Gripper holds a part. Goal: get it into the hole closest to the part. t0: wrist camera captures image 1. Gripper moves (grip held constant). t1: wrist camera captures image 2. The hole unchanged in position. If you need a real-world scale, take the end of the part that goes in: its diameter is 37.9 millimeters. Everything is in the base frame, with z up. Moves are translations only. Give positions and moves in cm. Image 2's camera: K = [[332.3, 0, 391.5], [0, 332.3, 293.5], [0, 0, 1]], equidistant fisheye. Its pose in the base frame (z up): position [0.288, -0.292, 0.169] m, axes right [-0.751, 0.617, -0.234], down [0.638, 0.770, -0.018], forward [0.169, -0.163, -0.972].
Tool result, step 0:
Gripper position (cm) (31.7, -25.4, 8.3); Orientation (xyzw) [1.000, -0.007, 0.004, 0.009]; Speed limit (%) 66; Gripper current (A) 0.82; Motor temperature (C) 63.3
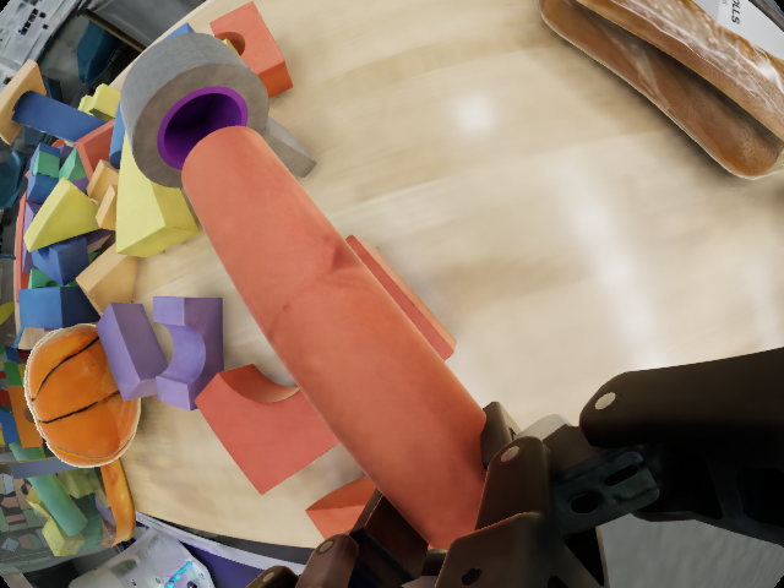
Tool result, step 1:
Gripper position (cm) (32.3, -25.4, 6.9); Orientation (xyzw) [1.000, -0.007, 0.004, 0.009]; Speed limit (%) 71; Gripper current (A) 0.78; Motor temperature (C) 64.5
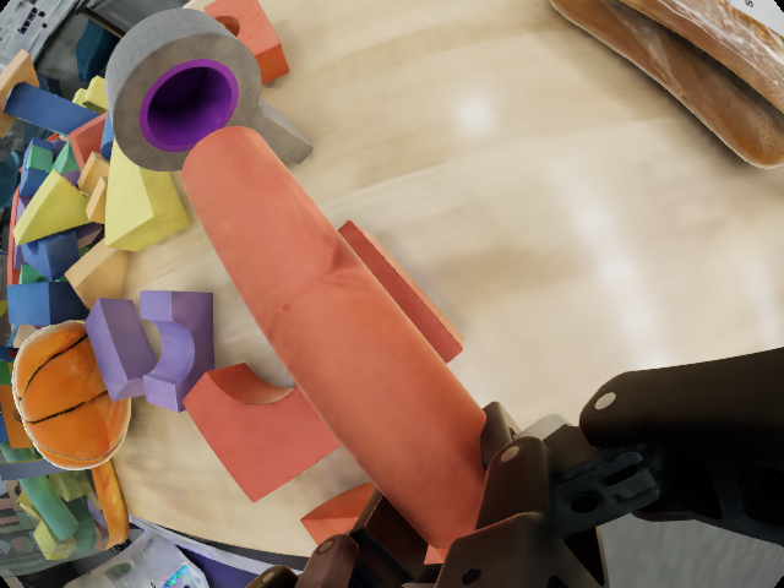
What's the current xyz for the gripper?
(32.3, -25.4, 6.9)

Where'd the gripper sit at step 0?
(31.7, -25.4, 8.3)

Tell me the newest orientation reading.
[1.000, -0.007, 0.004, 0.009]
